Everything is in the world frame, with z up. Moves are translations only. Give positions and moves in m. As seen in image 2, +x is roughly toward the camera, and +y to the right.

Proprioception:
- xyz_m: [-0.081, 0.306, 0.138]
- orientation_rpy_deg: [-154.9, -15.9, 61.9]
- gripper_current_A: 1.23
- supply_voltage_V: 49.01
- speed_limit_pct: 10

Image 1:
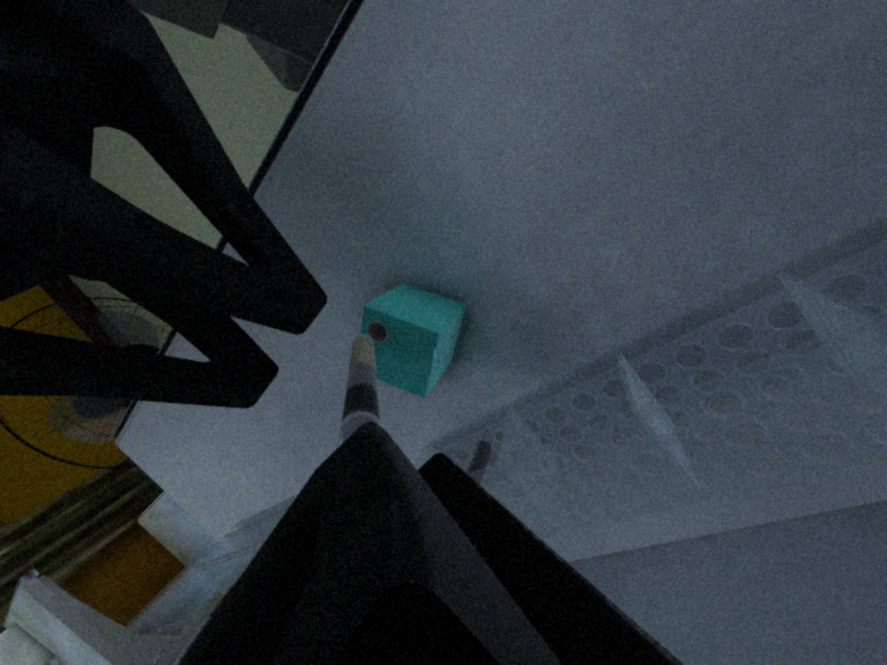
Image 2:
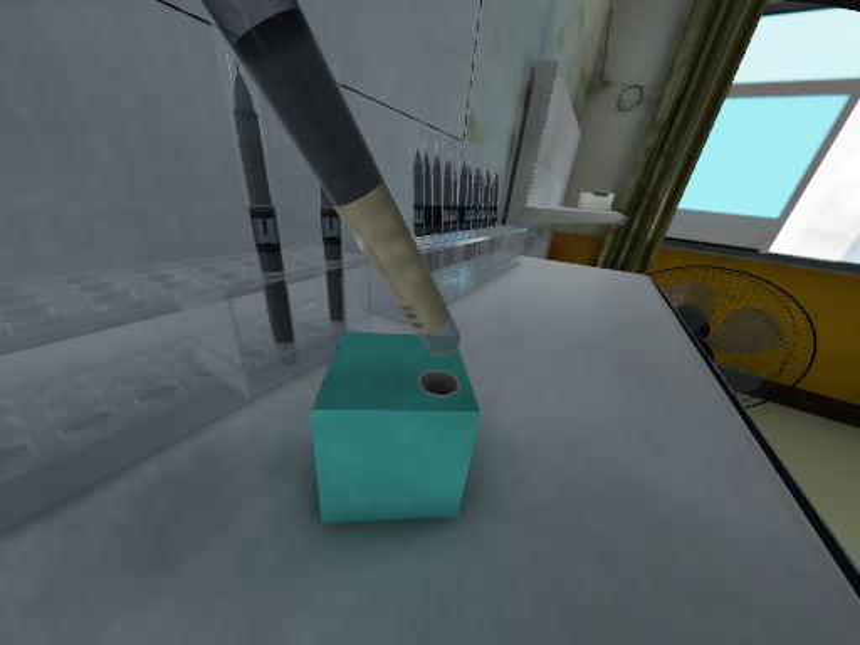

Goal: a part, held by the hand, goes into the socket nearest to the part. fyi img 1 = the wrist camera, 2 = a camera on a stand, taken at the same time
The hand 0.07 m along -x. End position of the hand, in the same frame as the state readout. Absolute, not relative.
[-0.151, 0.306, 0.138]

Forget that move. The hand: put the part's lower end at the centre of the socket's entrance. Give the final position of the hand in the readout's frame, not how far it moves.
[-0.080, 0.306, 0.126]
